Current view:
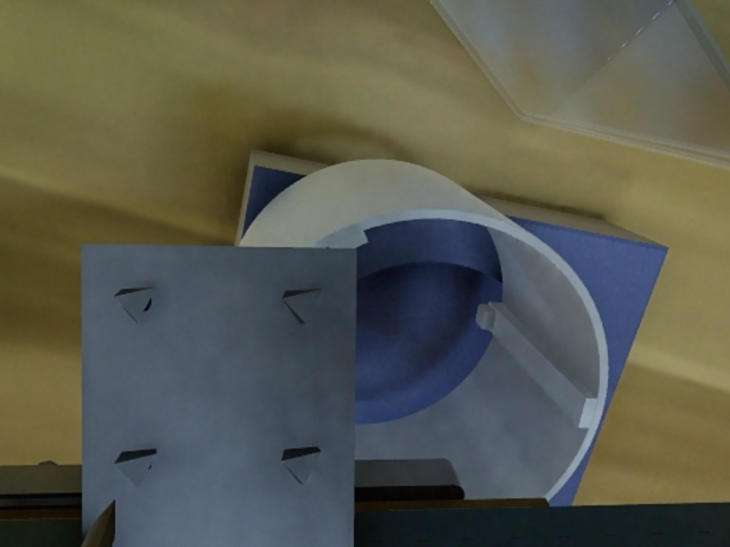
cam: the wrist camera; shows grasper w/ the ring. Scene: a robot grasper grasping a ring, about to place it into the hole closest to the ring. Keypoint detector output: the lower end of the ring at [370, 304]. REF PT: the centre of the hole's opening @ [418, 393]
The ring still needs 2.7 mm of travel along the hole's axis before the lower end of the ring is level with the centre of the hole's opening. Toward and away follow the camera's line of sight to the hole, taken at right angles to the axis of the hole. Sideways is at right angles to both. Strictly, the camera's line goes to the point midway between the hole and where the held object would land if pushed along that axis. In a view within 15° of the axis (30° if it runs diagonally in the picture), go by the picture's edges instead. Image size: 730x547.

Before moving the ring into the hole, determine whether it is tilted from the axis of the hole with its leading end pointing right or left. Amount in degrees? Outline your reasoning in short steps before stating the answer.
Leading end at [370, 304]
50 mm back along its center line: [406, 379]
If it were straight, that would be at [409, 375]
The difference has a component of 4.7 px left
At about 4.46 px/mm, that's 4.7 / 4.46 = 1.1 mm
Its rear end leans asin(1.1 / 50) = 1° that way, so its leading end points right
Answer: 1° right
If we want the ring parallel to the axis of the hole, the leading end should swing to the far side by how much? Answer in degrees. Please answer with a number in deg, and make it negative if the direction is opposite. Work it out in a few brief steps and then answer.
Leading end at [370, 304]
50 mm back along its center line: [406, 379]
If it were straight, that would be at [409, 375]
The difference has a component of 2.1 px to the far side
At about 3.96 px/mm, that's 2.1 / 3.96 = 0.5 mm
Its rear end leans asin(0.5 / 50) = 1° that way, so its leading end points to the near side
Answer: 1
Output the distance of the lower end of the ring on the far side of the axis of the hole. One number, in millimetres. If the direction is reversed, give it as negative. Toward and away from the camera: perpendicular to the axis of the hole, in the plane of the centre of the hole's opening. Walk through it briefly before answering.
Leading end at [370, 304], hole at [418, 393]
Gap along the axis ≈ 2.7 mm
Pushed straight in, it lands at [368, 301]
Its miss has a component of 104.4 px to the near side
Scale that way ≈ 3.01 px/mm
Offset = 104.4 / 3.01 = 34.7 mm
Answer: -34.7
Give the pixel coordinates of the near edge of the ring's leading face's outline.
[301, 178]
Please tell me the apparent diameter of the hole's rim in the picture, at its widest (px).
273
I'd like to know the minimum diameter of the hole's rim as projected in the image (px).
240
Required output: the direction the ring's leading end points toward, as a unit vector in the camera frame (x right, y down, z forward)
[-0.10, -0.37, 0.92]
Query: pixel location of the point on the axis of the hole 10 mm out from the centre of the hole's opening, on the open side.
[425, 408]
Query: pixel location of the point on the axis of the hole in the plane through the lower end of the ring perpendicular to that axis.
[420, 397]
